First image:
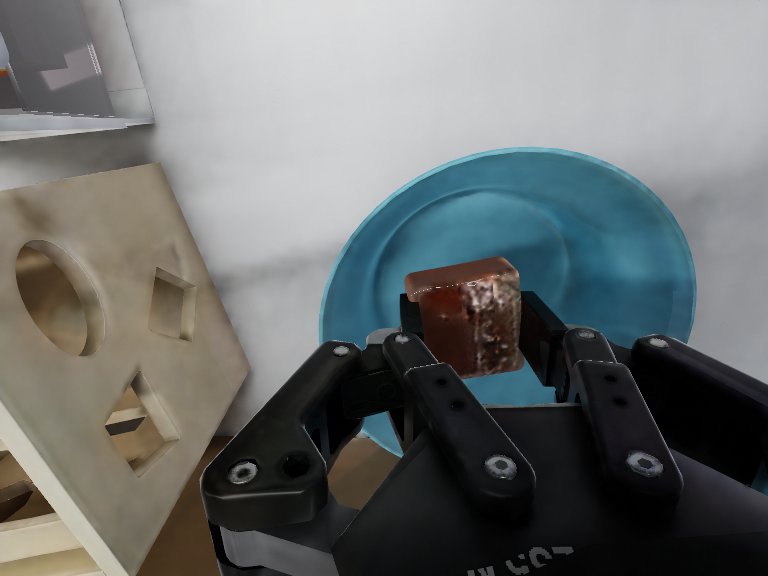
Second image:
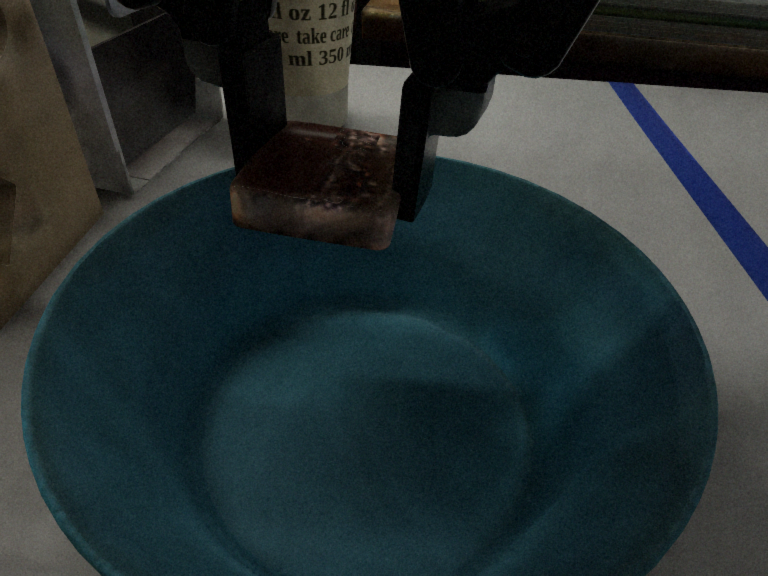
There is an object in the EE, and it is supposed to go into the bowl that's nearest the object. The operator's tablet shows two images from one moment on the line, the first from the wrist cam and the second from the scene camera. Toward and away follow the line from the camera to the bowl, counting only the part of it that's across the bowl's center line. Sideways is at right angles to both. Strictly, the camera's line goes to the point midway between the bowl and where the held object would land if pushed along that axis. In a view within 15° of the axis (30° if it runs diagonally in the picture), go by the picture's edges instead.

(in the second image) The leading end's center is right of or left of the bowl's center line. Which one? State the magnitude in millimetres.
15.4 mm left
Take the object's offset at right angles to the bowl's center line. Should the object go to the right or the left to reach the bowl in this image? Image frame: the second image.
The right
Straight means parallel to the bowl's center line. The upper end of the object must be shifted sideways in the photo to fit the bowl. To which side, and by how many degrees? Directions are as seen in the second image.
Left, 2°
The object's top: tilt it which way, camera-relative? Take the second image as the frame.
Toward the camera.
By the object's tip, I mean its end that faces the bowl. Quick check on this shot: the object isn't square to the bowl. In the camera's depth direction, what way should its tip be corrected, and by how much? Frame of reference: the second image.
Away from the camera, 4°
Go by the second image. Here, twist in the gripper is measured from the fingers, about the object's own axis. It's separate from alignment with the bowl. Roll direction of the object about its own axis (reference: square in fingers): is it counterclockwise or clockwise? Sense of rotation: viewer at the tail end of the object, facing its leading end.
Counterclockwise
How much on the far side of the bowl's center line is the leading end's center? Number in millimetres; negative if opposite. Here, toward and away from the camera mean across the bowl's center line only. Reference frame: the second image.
27.8
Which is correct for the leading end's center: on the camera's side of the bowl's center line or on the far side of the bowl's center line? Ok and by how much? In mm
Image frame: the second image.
27.8 mm to the far side
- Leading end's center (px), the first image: (458, 313)
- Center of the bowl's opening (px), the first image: (502, 339)
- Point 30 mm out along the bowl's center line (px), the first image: (521, 376)
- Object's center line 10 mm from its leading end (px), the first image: (462, 323)
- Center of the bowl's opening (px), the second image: (378, 296)
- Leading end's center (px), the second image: (327, 201)
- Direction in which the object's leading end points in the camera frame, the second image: [-0.08, 0.79, 0.61]
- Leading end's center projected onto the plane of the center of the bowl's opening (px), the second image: (328, 237)
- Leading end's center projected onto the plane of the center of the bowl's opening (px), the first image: (454, 301)
